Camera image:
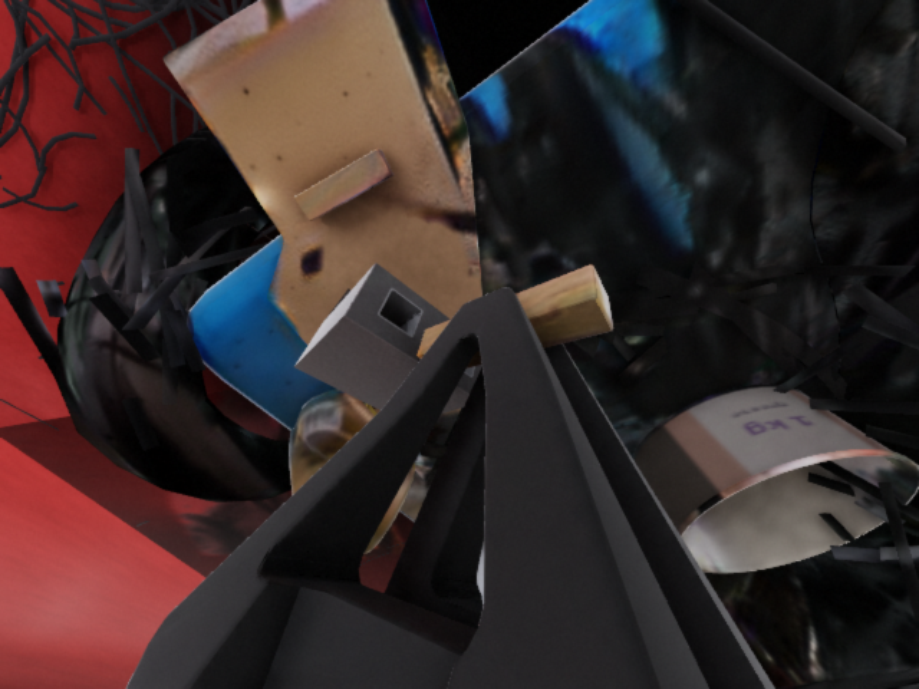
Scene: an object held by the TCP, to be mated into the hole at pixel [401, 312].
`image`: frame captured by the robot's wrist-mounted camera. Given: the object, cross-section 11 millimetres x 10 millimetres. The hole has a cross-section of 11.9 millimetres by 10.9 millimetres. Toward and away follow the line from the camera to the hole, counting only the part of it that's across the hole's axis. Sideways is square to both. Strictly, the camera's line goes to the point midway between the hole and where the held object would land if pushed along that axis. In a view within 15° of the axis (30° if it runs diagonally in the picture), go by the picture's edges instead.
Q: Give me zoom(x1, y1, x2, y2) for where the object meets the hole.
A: zoom(350, 240, 580, 470)
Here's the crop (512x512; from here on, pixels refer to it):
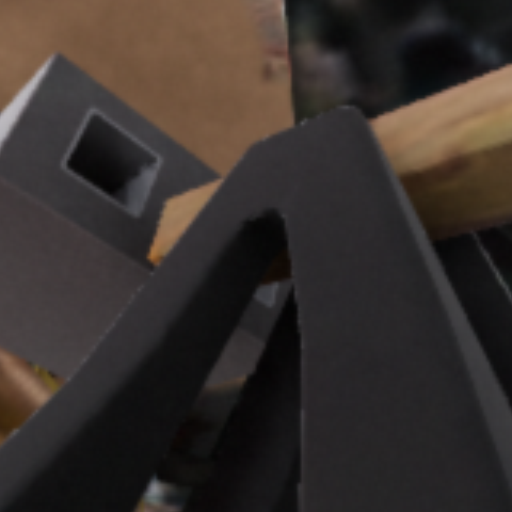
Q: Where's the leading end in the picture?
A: (183, 251)
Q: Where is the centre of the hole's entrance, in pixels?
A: (114, 162)
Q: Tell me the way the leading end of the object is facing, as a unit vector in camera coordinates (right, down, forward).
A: [-0.78, 0.25, 0.58]
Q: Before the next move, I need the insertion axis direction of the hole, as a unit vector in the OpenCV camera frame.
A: [-0.65, 0.33, 0.68]
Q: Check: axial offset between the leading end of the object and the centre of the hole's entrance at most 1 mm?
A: No
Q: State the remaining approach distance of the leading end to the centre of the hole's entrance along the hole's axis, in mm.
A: 5.7 mm
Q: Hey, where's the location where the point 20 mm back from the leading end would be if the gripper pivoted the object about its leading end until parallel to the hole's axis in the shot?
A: (287, 195)
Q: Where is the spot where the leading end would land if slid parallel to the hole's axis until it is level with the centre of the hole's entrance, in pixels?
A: (159, 263)
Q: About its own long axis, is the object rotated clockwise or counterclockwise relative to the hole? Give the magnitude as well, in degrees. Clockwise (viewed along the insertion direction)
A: Counterclockwise, 1.0 deg
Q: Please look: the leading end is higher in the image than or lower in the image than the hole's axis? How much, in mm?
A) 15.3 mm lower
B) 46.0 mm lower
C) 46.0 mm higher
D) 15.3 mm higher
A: A
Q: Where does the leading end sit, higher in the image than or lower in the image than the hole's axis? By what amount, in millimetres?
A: Lower, 15.3 mm
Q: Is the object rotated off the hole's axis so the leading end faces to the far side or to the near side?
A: Near side
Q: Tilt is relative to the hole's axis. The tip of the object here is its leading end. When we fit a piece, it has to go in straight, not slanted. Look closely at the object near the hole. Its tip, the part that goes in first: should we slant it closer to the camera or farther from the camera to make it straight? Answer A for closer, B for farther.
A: B
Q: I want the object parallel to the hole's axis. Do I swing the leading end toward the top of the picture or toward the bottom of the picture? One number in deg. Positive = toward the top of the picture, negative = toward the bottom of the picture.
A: -8.4
